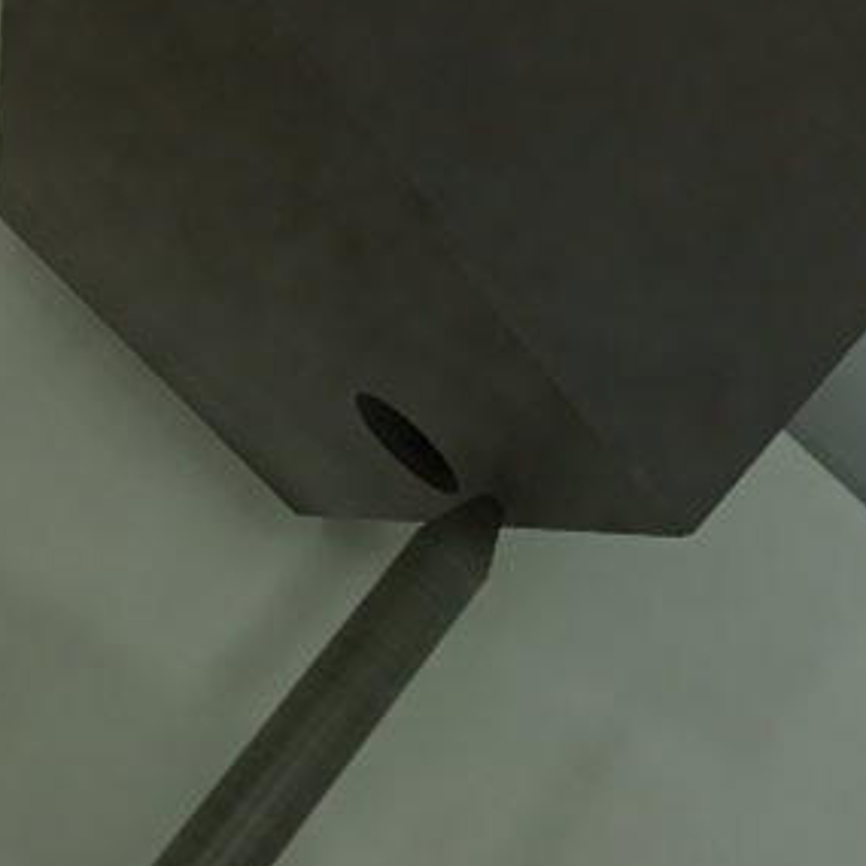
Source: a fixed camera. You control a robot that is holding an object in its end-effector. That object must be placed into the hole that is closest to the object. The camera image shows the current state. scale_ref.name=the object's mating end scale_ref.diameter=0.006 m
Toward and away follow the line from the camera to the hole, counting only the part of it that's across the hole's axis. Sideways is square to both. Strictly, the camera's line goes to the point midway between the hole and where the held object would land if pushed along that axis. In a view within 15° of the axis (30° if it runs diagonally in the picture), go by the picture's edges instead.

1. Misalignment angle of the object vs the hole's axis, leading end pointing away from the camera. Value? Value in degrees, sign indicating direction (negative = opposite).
+3

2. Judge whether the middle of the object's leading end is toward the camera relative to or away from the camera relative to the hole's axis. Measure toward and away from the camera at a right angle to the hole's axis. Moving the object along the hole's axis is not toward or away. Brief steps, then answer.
Leading end at (494, 500), hole at (406, 444)
Gap along the axis ≈ 0.4 mm
Pushed straight in, it lands at (498, 496)
Its miss has a component of 26.4 px toward the camera
Scale that way ≈ 3.84 px/mm
Offset = 26.4 / 3.84 = 6.9 mm
Answer: toward

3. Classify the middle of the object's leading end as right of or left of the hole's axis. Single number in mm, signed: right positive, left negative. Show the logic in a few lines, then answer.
Leading end at (494, 500), hole at (406, 444)
Gap along the axis ≈ 0.4 mm
Pushed straight in, it lands at (498, 496)
Its miss has a component of 101.4 px right
Scale that way ≈ 13.7 px/mm
Offset = 101.4 / 13.7 = 7.4 mm
Answer: +7.4

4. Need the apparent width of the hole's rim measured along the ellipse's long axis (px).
139 px

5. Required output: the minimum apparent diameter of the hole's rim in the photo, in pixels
37 px

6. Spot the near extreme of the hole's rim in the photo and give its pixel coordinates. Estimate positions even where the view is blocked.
(418, 428)

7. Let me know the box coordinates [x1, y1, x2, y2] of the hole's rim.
[355, 392, 457, 494]

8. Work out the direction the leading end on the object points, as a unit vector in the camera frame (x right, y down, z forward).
[0.54, -0.77, 0.35]

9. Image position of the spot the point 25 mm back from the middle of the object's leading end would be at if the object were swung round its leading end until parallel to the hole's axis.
(239, 770)

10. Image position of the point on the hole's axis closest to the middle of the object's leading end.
(402, 448)
